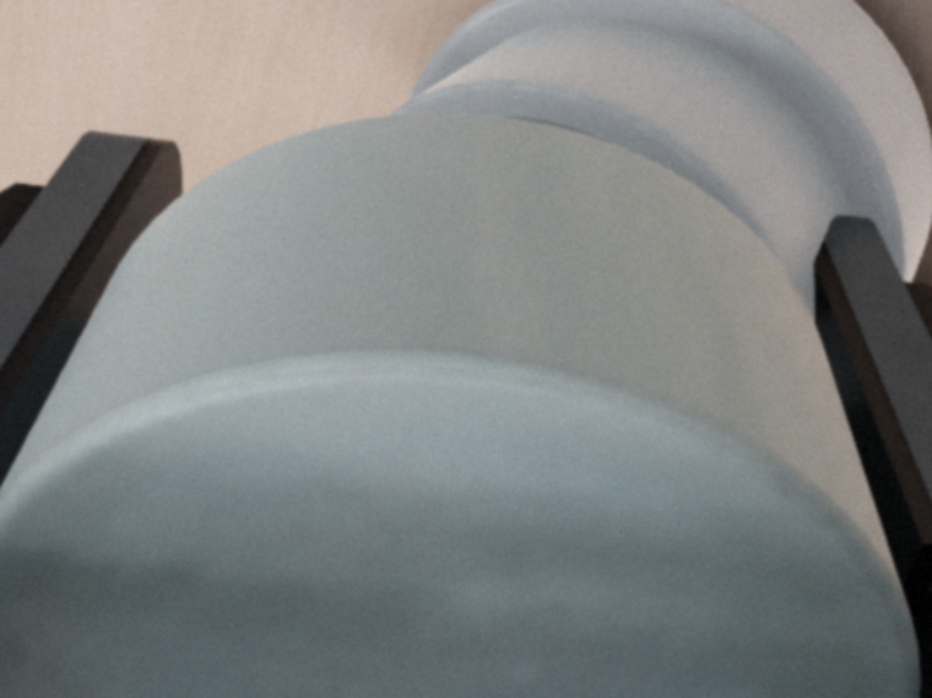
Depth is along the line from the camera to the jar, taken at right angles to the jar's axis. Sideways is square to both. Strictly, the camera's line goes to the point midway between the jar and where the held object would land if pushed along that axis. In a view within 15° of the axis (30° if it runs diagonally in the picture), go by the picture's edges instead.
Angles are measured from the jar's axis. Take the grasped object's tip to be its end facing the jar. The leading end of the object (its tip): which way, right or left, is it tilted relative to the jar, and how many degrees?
Left, 25°
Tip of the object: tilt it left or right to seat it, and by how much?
Right by 25°
